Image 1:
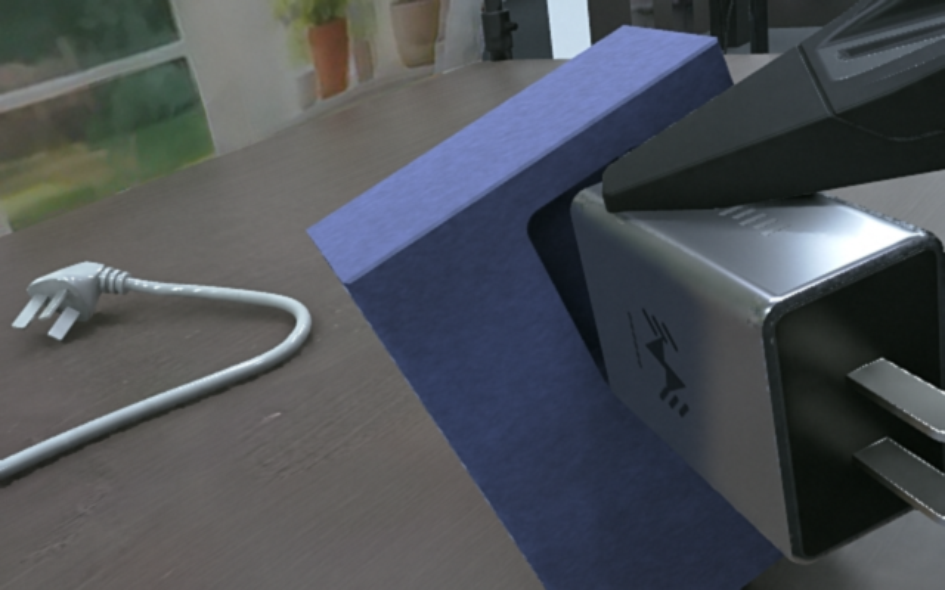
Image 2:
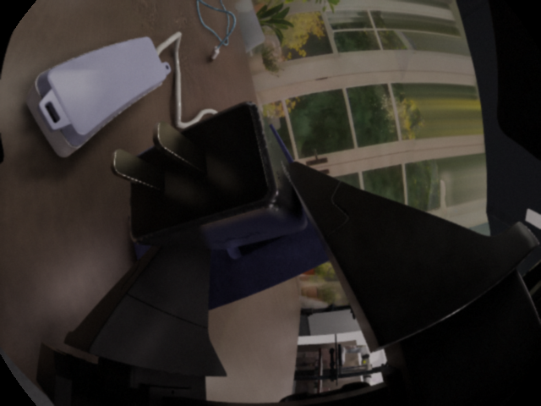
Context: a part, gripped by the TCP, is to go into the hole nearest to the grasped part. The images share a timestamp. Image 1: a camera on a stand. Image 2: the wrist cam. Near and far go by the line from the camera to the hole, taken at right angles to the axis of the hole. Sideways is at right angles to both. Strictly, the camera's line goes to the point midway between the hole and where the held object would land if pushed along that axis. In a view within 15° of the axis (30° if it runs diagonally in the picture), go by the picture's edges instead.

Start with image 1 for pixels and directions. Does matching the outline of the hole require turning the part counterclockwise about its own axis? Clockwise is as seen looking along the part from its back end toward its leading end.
yes

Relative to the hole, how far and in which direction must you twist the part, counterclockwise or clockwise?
Twist it 12.2° counterclockwise.

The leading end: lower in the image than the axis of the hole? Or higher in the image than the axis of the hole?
higher

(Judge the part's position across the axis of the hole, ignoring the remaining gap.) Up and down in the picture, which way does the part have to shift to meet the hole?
Down

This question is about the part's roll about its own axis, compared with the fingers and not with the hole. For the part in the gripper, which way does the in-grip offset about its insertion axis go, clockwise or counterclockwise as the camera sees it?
clockwise

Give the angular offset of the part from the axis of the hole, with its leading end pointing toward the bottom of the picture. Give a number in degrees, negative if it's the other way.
-1.4

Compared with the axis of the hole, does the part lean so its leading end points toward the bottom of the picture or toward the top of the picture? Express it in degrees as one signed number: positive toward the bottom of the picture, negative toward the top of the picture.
-1.4

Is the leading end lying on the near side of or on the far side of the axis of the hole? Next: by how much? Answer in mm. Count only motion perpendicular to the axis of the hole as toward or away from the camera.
near side, 3.4 mm
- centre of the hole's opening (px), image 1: (628, 272)
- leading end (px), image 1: (656, 276)
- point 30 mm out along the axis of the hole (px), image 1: (720, 328)
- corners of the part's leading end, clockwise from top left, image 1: (563, 194), (704, 138), (736, 346), (612, 402)
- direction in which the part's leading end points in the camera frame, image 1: [-0.34, -0.35, 0.87]
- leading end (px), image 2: (255, 211)
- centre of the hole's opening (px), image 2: (256, 218)
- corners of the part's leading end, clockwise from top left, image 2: (211, 196), (294, 170), (309, 229), (220, 250)
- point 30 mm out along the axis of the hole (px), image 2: (232, 208)
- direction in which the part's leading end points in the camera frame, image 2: [0.27, 0.21, 0.94]
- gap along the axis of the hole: 12.6 mm
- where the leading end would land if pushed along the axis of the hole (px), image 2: (263, 215)
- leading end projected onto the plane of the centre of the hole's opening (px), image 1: (621, 255)
